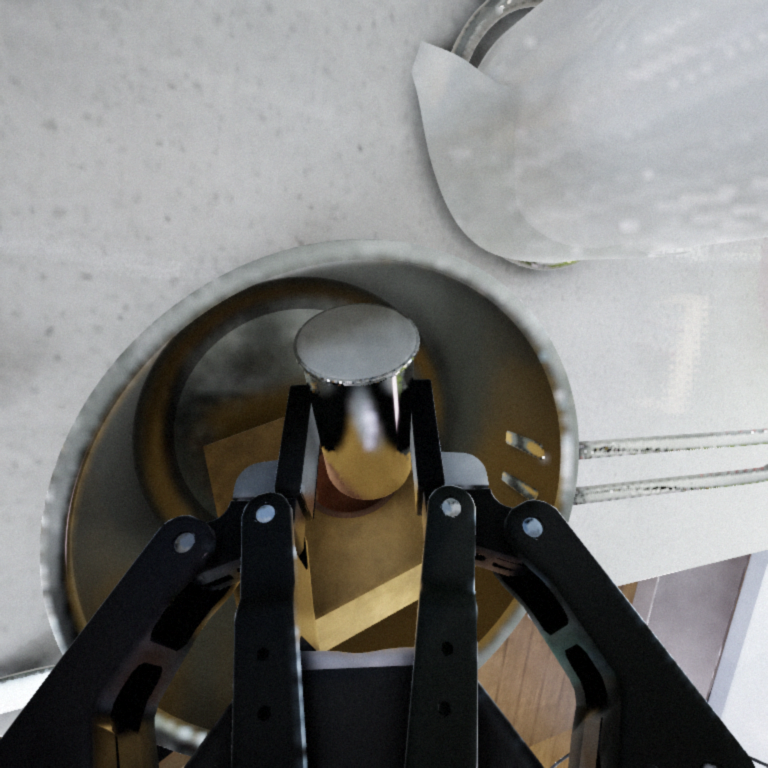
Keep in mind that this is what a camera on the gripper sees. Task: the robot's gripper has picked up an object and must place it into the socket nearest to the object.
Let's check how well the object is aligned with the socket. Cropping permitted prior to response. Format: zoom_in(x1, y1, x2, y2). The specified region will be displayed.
zoom_in(210, 300, 480, 570)
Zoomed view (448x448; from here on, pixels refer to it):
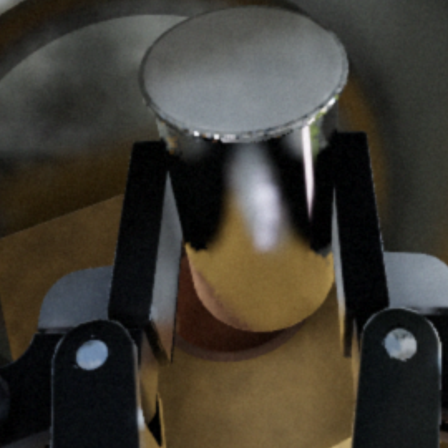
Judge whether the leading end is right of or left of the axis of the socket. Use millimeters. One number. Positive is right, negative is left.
+7.4
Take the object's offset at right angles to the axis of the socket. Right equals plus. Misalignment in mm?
7.4 mm
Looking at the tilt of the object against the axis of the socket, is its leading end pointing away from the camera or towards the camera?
Away
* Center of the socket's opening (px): [234, 289]
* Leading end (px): [264, 270]
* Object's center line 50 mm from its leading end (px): [247, 108]
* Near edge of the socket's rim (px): [242, 350]
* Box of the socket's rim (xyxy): [163, 235, 305, 352]
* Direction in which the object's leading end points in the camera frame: [0.03, 0.71, 0.70]
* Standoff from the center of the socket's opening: 5.0 mm
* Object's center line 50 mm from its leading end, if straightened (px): [242, 95]
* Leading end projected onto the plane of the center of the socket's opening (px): [265, 284]
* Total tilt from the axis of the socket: 4°
